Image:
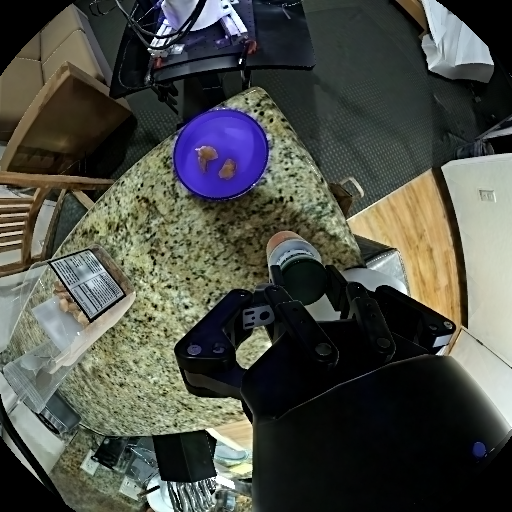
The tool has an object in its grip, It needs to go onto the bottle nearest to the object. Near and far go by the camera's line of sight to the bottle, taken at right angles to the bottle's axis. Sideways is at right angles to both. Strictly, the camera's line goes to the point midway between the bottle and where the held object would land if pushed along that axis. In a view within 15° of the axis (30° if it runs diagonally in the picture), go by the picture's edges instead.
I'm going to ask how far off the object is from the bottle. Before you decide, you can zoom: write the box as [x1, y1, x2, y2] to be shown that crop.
[270, 220, 370, 320]
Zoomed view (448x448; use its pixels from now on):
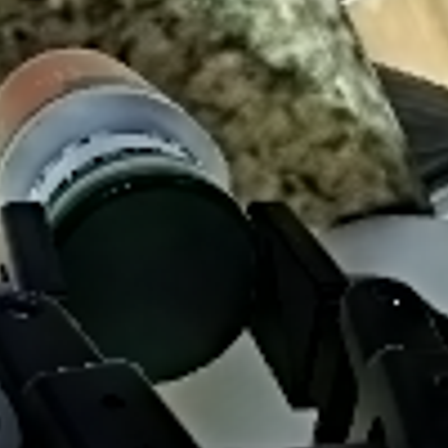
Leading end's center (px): x=138, y=255
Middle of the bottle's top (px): x=134, y=246
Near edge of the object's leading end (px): x=88, y=165
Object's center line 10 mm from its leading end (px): x=149, y=279
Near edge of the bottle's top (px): x=86, y=160
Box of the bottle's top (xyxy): [34, 147, 231, 338]
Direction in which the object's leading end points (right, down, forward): [0.01, -0.30, 0.95]
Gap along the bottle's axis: 6.0 mm
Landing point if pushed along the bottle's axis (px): x=133, y=245
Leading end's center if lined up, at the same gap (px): x=140, y=256
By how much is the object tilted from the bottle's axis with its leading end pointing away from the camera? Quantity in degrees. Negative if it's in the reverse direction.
-4
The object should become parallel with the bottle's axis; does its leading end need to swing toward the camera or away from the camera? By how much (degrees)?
Away, 4 degrees
